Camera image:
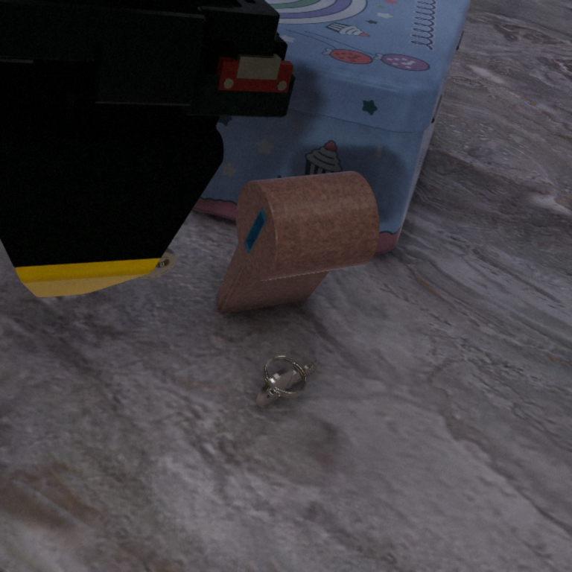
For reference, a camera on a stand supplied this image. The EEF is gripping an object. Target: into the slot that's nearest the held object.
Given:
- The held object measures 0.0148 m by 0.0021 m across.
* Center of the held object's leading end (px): (175, 256)
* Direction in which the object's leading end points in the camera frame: [0.94, -0.27, 0.18]
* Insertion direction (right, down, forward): [0.90, -0.15, 0.41]
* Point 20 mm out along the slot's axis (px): (193, 239)
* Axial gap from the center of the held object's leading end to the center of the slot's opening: 25.0 mm
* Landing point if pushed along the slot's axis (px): (252, 246)
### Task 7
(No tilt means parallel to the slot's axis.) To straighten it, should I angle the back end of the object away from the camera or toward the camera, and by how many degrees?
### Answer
Toward the camera, 13 degrees
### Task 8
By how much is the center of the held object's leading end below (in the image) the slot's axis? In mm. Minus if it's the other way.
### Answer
4.4
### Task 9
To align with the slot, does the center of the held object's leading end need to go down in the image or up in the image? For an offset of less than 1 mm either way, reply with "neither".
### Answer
Up
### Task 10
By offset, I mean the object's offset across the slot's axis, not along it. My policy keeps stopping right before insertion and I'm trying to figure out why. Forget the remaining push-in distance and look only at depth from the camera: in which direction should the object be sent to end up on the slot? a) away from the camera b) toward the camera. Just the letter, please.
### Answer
b
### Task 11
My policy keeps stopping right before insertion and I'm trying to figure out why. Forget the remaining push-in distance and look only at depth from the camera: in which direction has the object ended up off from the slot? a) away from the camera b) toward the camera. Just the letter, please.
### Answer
a
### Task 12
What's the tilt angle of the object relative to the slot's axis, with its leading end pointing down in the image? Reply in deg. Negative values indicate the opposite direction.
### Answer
-8
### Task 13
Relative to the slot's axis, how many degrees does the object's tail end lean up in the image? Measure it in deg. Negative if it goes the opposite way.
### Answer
-8
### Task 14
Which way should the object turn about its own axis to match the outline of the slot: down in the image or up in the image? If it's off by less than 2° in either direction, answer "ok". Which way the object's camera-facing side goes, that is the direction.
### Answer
Down
